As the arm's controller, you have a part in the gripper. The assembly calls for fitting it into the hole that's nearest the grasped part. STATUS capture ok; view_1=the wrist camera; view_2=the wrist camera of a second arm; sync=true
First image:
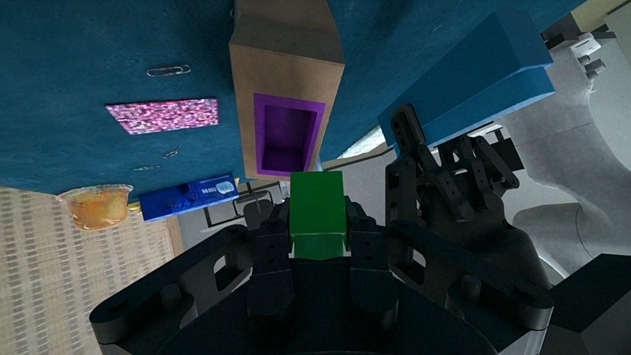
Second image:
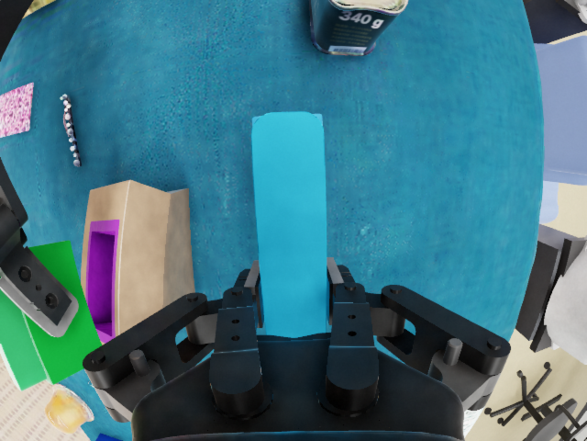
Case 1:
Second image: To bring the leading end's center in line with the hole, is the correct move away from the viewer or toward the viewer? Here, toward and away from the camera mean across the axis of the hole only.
away
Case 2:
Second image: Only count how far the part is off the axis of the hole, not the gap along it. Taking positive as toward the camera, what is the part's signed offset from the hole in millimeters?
+23.0 mm
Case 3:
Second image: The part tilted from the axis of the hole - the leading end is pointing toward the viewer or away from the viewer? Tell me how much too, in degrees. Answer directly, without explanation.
away, 1.0°
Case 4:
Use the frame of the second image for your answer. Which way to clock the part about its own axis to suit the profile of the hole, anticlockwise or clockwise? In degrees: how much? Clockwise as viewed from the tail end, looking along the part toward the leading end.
clockwise, 11.8°
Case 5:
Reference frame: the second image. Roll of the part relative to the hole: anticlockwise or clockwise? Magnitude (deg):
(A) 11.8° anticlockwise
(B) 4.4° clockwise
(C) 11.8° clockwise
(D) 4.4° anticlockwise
A
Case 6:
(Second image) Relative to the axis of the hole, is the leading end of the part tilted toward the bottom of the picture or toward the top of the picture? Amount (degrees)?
up, 16.0°
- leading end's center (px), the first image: (316, 186)
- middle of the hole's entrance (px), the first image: (285, 144)
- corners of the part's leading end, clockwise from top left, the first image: (290, 171), (342, 170), (334, 196), (298, 197)
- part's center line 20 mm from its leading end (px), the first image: (317, 214)
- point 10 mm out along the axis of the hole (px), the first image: (284, 155)
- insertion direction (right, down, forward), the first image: [-0.03, -0.82, 0.58]
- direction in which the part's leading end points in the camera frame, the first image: [-0.03, -0.94, 0.33]
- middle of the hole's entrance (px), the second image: (99, 281)
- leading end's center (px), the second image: (75, 300)
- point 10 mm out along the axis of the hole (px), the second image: (86, 280)
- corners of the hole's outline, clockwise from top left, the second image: (91, 231), (115, 230), (112, 337), (88, 324)
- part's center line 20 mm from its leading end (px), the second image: (44, 311)
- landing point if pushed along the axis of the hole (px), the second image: (116, 300)
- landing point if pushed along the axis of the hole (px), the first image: (315, 155)
